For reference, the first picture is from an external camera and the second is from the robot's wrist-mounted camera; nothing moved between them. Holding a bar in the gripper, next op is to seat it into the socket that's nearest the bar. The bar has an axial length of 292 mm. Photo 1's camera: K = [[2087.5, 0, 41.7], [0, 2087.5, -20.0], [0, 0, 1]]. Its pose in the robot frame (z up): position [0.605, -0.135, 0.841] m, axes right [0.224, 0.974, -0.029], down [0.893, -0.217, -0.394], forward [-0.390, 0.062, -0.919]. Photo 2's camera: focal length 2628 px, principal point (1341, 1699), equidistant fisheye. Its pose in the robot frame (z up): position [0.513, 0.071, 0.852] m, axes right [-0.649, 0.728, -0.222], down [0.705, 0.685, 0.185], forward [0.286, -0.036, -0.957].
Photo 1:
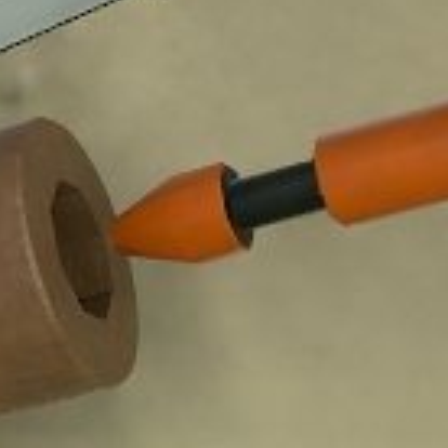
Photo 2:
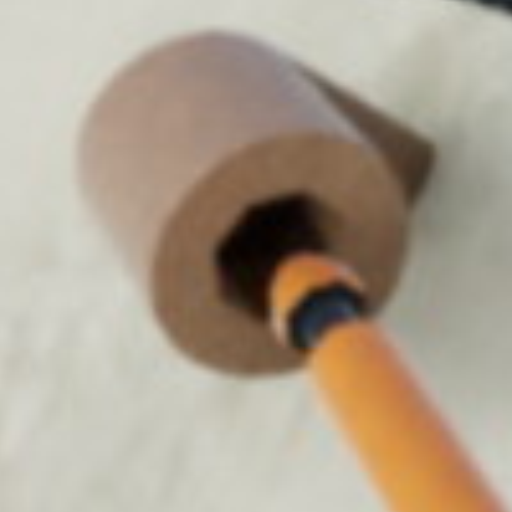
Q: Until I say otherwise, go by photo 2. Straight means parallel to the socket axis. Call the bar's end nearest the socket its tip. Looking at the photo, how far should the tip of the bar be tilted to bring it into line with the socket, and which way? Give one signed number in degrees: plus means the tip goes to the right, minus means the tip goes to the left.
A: -2.5°
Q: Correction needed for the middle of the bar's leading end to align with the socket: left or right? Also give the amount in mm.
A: 0 mm
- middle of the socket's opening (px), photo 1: (82, 249)
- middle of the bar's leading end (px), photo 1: (115, 238)
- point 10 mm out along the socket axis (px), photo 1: (168, 224)
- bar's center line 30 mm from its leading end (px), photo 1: (384, 167)
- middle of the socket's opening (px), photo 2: (282, 257)
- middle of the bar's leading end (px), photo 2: (294, 269)
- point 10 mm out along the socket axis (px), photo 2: (308, 291)
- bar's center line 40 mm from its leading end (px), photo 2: (395, 428)
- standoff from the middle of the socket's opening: 4 mm
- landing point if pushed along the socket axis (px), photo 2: (284, 256)
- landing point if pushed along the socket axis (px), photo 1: (82, 247)
